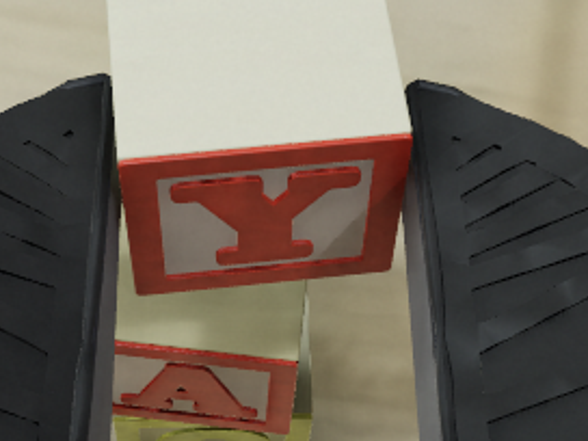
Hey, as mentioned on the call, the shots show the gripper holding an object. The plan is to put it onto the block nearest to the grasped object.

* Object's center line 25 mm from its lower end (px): [250, 49]

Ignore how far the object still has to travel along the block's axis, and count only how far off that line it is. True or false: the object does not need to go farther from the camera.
False

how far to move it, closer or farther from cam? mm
farther, 1.7 mm
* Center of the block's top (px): [201, 247]
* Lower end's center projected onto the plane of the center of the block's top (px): [246, 259]

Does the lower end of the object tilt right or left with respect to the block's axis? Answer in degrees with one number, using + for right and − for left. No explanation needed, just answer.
+1
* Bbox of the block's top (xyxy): [72, 135, 321, 367]
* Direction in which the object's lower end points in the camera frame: [-0.01, 0.56, 0.83]
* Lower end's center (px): [249, 170]

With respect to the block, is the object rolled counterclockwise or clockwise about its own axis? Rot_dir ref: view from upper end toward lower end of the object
Counterclockwise

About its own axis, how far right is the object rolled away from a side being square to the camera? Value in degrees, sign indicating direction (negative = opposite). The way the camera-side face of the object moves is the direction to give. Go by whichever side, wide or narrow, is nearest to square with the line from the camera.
+6

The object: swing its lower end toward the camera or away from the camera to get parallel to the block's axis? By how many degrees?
Away, 4 degrees
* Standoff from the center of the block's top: 26.0 mm
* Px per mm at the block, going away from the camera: 6.9

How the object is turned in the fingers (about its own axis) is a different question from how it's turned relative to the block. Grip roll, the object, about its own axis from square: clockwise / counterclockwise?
Counterclockwise
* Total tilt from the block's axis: 4 degrees
